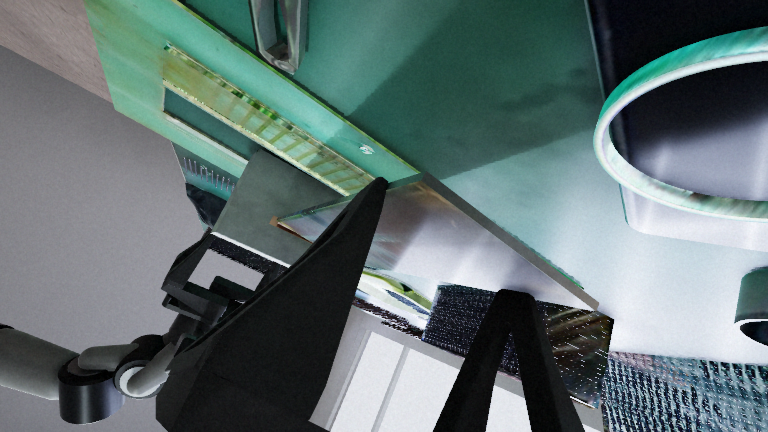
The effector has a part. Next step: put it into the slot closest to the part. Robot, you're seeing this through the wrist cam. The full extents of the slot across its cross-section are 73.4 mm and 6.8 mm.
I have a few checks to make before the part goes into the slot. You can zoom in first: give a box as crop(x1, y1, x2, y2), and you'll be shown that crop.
crop(140, 90, 480, 430)
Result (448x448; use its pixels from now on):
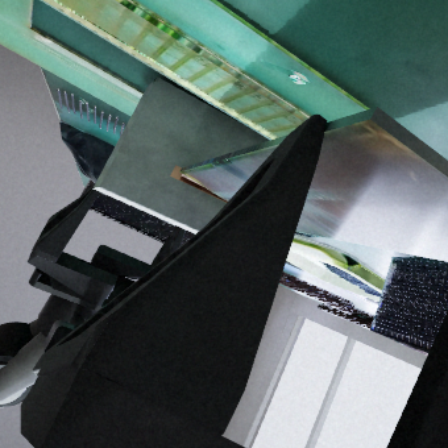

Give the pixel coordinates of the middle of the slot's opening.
(230, 198)

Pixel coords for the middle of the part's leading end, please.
(225, 197)

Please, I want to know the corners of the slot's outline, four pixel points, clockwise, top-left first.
(184, 170), (276, 215), (272, 224), (179, 179)

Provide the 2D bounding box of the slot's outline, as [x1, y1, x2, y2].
[179, 170, 276, 224]

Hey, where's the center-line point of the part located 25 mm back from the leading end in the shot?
(234, 198)

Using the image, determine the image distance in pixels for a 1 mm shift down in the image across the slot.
1.5

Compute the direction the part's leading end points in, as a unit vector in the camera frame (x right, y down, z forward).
[-0.38, 0.05, 0.92]

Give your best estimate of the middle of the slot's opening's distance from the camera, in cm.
37.5 cm

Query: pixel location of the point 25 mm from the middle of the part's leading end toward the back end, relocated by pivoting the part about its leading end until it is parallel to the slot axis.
(237, 197)

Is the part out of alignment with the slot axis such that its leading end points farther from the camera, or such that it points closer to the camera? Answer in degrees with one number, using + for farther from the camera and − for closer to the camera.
+5

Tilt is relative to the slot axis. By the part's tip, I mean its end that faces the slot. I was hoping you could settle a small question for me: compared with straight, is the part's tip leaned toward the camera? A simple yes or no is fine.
No

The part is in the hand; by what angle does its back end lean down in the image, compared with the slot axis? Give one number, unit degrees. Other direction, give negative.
+1

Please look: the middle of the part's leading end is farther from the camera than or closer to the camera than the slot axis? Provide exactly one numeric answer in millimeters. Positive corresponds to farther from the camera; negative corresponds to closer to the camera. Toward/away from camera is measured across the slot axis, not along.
-5.8

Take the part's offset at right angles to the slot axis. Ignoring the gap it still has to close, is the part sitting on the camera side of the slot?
Yes

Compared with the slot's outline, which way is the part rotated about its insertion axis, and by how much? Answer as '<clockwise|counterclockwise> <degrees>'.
clockwise 7

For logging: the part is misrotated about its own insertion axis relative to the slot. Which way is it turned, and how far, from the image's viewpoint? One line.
clockwise 7 degrees
